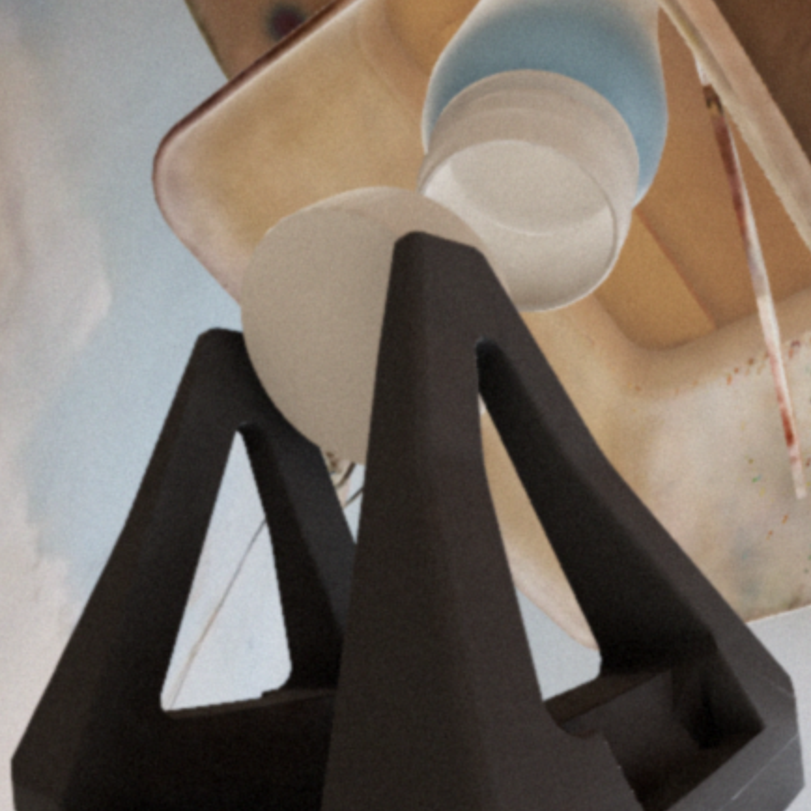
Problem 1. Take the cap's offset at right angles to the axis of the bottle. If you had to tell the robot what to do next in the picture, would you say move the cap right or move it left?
I'd say move it right.
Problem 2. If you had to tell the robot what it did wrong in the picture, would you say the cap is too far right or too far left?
I'd say it's too far left.
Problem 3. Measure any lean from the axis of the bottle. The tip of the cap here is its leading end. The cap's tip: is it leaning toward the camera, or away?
away
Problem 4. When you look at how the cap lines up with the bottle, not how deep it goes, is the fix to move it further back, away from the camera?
No
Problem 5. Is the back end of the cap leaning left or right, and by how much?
Left, 19.4°
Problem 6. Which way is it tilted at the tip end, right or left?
right
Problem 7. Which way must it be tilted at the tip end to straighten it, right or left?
left
